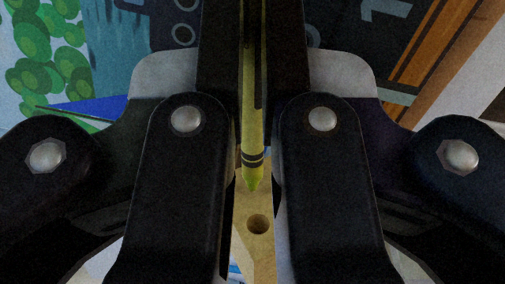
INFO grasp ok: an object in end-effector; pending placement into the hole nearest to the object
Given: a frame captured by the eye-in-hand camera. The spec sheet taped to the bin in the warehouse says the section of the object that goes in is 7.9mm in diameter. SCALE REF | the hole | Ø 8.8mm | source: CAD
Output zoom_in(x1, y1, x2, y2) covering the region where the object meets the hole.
zoom_in(190, 120, 320, 250)
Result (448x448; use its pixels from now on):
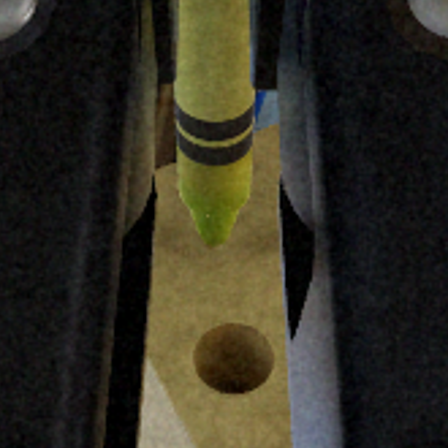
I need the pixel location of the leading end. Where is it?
(214,239)
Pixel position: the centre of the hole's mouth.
(233,357)
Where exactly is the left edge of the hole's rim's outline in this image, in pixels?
(192,357)
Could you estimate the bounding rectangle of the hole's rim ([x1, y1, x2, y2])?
[192, 323, 274, 394]
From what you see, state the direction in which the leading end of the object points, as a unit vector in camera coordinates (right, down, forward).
[0.00, 0.71, 0.70]
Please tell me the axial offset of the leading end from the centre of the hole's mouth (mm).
2.3
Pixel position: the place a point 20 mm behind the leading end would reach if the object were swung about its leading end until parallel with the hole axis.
(215,119)
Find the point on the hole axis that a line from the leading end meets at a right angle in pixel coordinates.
(233,345)
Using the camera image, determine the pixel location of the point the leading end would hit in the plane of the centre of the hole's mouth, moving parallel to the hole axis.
(214,251)
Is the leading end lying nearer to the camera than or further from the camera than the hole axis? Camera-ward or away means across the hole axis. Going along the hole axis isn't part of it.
Further
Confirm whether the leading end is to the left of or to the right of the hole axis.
Left
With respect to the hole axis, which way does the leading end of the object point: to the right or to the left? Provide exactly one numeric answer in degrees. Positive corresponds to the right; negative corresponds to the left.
0
